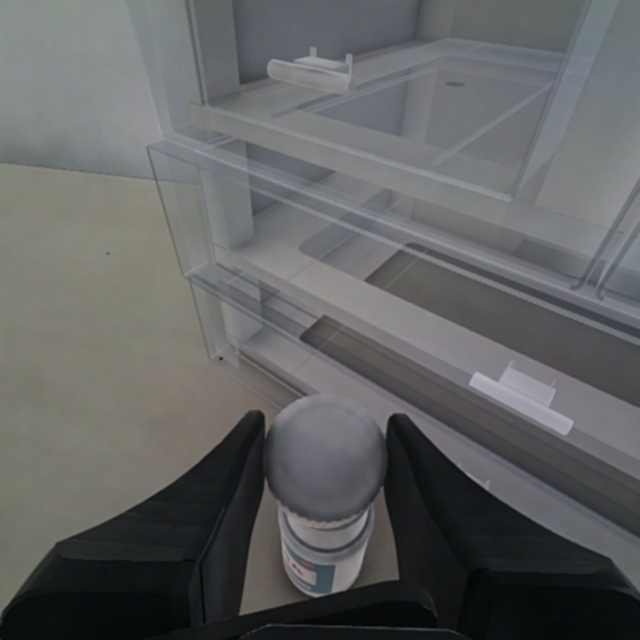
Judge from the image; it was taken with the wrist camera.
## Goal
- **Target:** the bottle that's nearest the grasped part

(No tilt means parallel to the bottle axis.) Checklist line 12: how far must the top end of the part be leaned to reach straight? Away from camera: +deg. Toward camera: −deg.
15°

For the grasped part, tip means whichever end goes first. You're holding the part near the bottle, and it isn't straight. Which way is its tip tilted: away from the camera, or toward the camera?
away

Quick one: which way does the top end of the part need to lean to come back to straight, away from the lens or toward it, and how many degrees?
Away from the lens, 15°

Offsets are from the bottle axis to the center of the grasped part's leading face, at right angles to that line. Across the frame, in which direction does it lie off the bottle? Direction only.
left

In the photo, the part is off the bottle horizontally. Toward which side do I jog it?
The right side

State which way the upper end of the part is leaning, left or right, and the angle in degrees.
Right, 2 degrees

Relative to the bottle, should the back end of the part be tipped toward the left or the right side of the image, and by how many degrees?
Toward the left side, 2 degrees

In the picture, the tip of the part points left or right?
left

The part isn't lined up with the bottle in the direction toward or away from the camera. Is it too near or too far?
Too near

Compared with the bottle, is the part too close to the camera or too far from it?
Too close

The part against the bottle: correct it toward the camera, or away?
away
